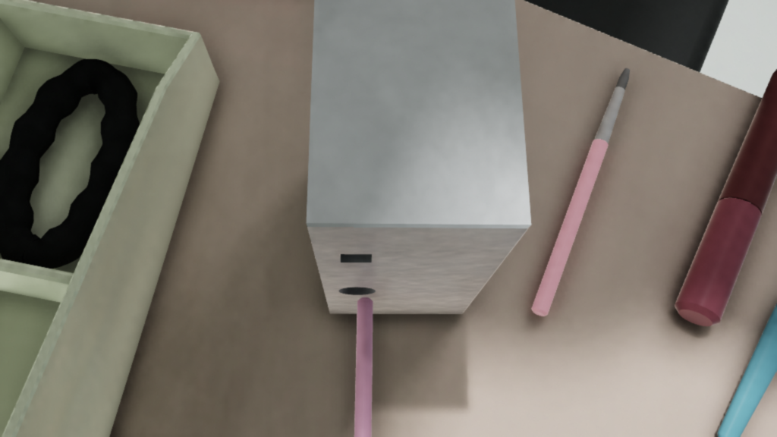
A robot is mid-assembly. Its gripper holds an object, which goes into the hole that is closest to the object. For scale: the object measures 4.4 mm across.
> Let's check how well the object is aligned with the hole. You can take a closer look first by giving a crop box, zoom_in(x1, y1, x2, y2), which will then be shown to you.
zoom_in(300, 230, 450, 380)
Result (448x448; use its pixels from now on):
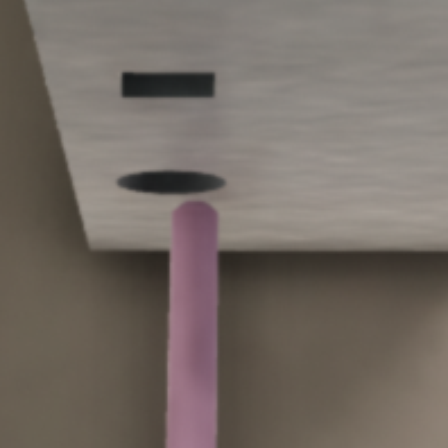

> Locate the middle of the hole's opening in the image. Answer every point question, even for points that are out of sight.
x=171, y=182

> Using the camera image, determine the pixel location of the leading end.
x=195, y=206

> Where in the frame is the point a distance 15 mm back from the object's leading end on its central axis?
x=192, y=361

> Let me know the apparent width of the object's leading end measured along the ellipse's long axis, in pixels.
47

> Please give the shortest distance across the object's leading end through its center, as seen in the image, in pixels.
17

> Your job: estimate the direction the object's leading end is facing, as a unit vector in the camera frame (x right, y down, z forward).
[0.00, -0.88, 0.48]

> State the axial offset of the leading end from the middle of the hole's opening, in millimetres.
1.3

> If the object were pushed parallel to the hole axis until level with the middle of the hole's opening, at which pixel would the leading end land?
x=195, y=192

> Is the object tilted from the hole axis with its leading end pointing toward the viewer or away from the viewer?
Away

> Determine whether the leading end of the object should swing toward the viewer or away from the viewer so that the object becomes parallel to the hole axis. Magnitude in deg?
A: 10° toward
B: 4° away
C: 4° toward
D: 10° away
A

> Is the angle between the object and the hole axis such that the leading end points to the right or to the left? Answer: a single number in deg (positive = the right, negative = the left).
1

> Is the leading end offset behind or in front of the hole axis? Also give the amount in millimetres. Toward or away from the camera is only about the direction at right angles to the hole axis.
4.3 mm behind

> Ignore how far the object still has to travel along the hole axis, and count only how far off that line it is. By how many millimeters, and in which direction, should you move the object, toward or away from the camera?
4.3 mm toward the camera
